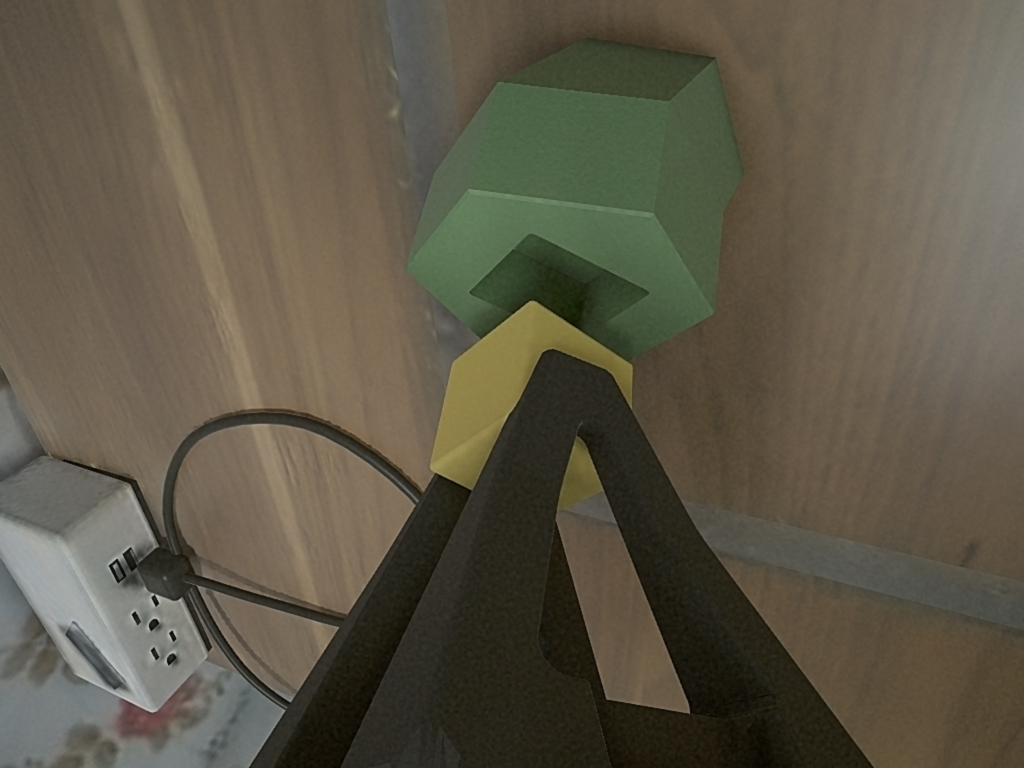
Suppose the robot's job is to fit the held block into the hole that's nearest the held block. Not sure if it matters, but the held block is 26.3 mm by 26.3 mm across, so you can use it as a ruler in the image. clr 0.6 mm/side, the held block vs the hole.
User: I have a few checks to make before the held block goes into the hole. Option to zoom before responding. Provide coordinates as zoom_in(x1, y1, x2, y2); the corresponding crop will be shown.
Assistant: zoom_in(420, 190, 730, 500)
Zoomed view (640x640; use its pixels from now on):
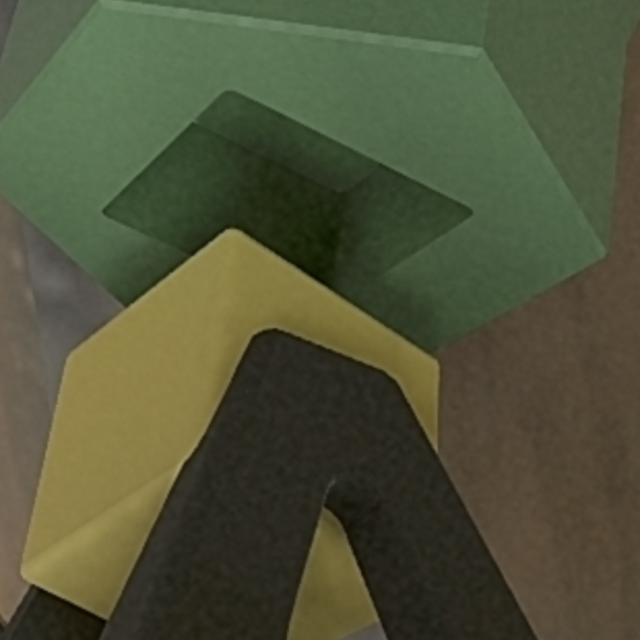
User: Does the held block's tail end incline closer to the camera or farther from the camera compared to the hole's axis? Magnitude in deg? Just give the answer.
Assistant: 12° closer
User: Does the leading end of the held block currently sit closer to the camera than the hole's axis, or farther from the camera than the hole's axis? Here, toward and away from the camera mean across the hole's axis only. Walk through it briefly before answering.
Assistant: Leading end at (250, 356), hole at (280, 212)
Gap along the axis ≈ 14.2 mm
Pushed straight in, it lands at (274, 234)
Its miss has a component of 22.1 px farther from the camera
Scale that way ≈ 5.39 px/mm
Offset = 22.1 / 5.39 = 4.1 mm
So: farther
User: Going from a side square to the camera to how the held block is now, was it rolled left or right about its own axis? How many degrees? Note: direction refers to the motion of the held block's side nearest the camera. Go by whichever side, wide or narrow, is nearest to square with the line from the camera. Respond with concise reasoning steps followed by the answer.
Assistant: Across its leading end, its midline runs from (143, 290) to (349, 417)
Square to the camera, that would run from (116, 339) to (385, 373)
So it's rolled about 36° right
So: 36° right
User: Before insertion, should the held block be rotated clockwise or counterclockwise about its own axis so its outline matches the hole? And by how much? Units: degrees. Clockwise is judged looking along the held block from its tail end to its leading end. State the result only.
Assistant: 8° counterclockwise
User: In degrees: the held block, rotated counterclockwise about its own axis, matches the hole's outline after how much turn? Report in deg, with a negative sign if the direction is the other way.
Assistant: 8
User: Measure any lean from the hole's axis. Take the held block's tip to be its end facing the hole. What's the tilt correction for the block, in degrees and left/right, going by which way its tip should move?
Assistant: 3° right
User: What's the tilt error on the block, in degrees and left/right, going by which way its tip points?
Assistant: 3° left
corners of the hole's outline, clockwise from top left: (98, 213), (228, 86), (478, 211), (321, 313)
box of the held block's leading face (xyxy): [64, 219, 444, 469]
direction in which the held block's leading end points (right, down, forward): [0.12, -0.78, 0.61]
